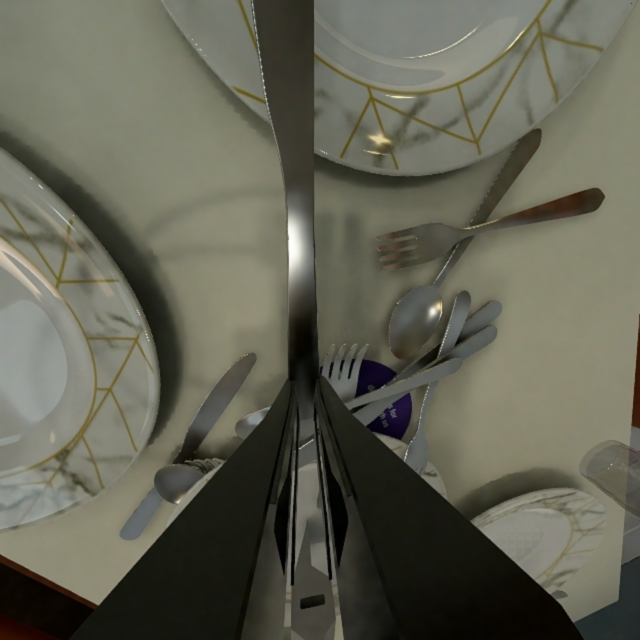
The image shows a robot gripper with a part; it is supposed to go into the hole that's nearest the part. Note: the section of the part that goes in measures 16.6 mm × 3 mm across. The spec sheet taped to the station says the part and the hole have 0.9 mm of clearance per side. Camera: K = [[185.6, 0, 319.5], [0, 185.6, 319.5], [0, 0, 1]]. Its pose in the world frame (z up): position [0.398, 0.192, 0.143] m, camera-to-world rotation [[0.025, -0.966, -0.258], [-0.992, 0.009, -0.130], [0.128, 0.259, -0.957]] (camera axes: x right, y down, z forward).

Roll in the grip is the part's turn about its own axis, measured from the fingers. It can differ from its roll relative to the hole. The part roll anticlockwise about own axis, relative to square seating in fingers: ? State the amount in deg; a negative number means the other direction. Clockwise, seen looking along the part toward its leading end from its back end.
+2

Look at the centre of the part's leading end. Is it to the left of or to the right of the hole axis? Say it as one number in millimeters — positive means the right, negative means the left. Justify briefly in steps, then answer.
Leading end at [305, 417], hole at [312, 601]
Gap along the axis ≈ 156.4 mm
Pushed straight in, it lands at [304, 589]
Its miss has a component of 8.2 px to the left
Scale that way ≈ 1.35 px/mm
Offset = 8.2 / 1.35 = 6.1 mm
=> -6.1

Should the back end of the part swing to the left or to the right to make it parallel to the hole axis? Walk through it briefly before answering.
Leading end at [305, 417]
50 mm back along its center line: [302, 332]
If it were straight, that would be at [306, 329]
The difference has a component of 3.2 px to the left
At about 2.2 px/mm, that's 3.2 / 2.2 = 1.5 mm
Its back end leans asin(1.5 / 50) = 2° that way, so its leading end points to the right
=> right

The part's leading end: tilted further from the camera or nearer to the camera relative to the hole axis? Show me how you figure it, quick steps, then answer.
If it were straight, the part would be seen about 47° from end-on
It's seen about 42° from end-on
Its back end leans 47 - 42 = 5° nearer to the camera, so its leading end points further from the camera
=> further

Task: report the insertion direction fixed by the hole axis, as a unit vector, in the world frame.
[-1.00, 0.00, 0.00]

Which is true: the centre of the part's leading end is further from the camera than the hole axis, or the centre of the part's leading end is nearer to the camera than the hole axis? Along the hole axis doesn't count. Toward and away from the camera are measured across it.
further

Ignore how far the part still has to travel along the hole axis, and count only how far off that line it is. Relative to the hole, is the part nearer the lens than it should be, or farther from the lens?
Farther

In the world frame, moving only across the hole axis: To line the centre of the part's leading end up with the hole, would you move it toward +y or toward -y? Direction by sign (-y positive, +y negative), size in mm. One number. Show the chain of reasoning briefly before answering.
Move to the right ≈ 6.1 mm, along [0.00, -1.00, 0.09]
Move further from the camera ≈ -5.5 mm, along [0.00, -0.09, -1.00]
y: 6.1 × -1.0 + -5.5 × -0.09 = -5.6 mm
=> +5.6

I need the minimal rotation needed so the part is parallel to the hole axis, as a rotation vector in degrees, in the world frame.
[0, 5, -2]

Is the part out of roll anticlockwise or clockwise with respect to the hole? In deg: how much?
0 deg

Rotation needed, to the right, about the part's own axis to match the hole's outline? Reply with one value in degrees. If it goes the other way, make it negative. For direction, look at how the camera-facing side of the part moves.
0
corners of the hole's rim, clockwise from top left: [299, 598], [324, 593], [325, 604], [300, 610]
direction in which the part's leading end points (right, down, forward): [0.00, 0.94, 0.35]
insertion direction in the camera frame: [-0.02, 0.97, 0.26]
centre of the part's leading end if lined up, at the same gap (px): [317, 425]
